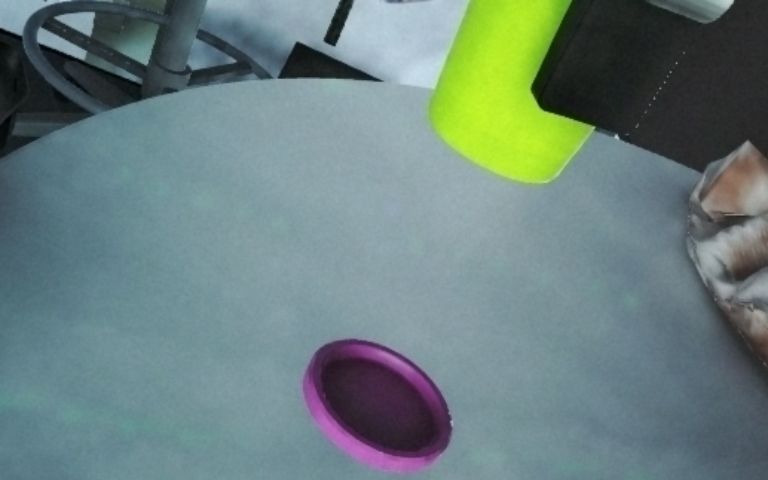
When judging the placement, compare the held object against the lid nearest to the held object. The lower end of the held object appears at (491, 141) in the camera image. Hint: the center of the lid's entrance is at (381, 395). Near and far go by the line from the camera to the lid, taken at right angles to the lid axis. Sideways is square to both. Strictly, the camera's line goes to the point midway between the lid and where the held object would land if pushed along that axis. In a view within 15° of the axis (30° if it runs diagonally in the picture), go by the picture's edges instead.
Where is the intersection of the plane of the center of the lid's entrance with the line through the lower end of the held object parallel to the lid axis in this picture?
(349, 392)
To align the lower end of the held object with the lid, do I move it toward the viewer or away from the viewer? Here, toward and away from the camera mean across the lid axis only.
Away
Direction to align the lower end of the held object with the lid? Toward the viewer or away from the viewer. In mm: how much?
Away, 7.3 mm
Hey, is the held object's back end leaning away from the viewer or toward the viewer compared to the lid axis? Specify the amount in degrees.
Away, 1°
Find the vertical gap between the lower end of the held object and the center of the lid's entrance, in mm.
90.5 mm
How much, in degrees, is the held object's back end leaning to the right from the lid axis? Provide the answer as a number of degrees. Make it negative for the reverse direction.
-1
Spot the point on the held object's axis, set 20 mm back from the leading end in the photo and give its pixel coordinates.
(531, 68)
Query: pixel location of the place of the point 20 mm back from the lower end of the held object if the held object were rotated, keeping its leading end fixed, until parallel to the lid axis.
(532, 69)
